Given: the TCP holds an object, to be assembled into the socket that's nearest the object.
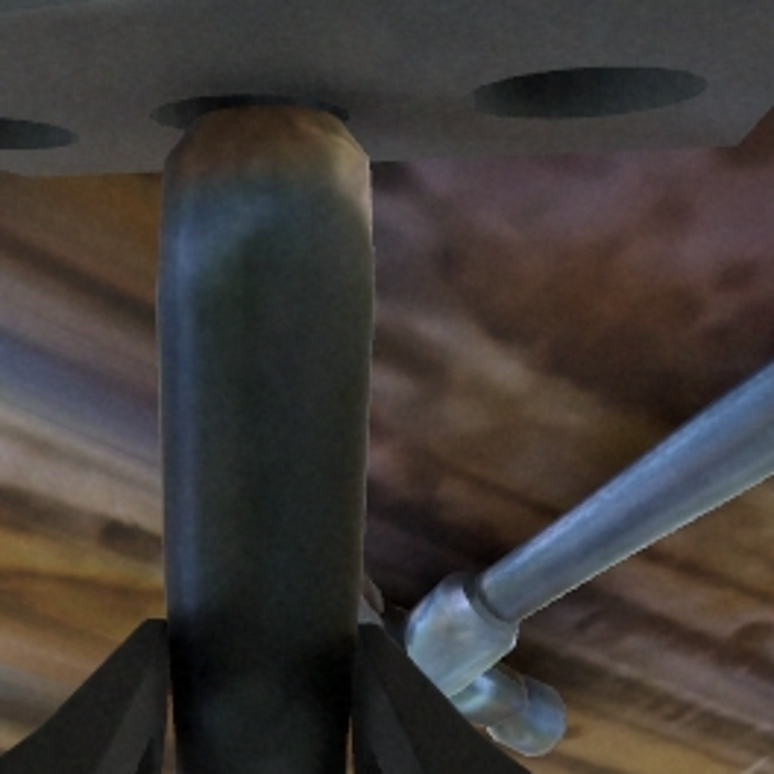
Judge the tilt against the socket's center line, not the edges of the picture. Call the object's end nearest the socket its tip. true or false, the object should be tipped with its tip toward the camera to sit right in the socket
true
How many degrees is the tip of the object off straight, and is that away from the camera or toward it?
2°, away from the camera
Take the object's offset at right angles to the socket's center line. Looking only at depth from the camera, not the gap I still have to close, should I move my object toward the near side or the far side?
Toward the far side.
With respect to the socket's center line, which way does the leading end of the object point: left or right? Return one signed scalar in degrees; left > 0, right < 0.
0
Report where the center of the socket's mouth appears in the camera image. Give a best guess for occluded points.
(249, 117)
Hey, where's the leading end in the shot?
(266, 123)
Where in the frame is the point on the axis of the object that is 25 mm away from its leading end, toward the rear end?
(264, 319)
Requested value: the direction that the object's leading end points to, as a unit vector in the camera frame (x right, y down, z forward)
[0.01, -1.00, -0.08]
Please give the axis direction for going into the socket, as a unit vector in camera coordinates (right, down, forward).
[0.02, -0.99, -0.11]
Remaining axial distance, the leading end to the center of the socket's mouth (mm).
2.9 mm
